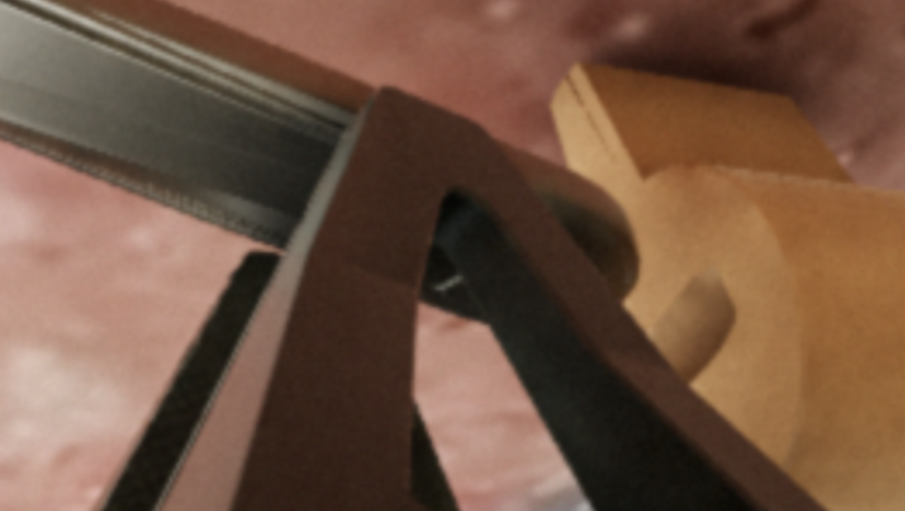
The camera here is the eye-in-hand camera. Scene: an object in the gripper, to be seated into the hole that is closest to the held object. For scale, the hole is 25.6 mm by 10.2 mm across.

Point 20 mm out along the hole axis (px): (533, 344)
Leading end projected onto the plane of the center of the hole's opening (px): (680, 293)
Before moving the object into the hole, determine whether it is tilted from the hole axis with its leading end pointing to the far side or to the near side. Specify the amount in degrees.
3.3 deg to the far side
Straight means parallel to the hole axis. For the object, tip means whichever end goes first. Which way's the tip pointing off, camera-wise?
Away from the camera.
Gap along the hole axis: 8.8 mm
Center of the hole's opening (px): (672, 352)
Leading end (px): (620, 288)
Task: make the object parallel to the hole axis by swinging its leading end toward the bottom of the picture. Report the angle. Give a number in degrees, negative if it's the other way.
-14.1
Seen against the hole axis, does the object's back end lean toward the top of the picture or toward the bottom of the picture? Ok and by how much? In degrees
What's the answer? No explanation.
14.1 deg up
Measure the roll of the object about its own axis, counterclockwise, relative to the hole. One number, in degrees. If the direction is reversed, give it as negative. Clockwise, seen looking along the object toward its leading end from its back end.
-1.4
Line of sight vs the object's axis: 54.4 deg
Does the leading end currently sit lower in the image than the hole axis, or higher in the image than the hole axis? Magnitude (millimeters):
7.3 mm higher
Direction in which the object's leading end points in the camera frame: [0.83, 0.38, 0.42]
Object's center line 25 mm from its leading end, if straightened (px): (435, 272)
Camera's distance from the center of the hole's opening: 17.1 cm
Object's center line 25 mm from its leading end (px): (451, 219)
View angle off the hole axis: 53.7 deg
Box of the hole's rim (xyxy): [617, 269, 734, 432]
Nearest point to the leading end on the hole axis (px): (613, 349)
